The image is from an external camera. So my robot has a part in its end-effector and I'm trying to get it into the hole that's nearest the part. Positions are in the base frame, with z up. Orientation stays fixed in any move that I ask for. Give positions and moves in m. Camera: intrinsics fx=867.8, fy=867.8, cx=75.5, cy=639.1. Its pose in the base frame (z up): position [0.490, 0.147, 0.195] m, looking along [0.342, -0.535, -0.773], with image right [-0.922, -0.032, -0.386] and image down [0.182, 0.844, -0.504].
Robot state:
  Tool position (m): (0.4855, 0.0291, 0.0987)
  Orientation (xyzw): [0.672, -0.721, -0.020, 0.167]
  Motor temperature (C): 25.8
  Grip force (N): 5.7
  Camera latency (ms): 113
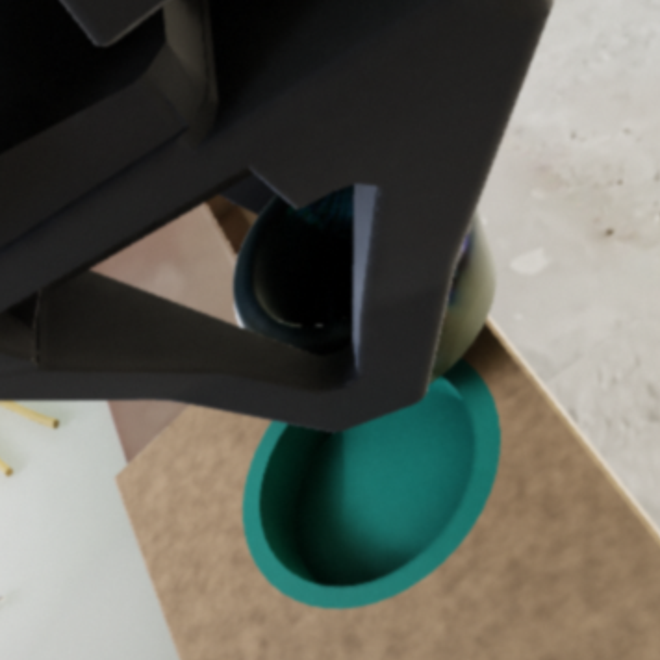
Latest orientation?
[0.672, -0.721, -0.020, 0.167]
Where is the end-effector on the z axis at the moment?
0.0987 m
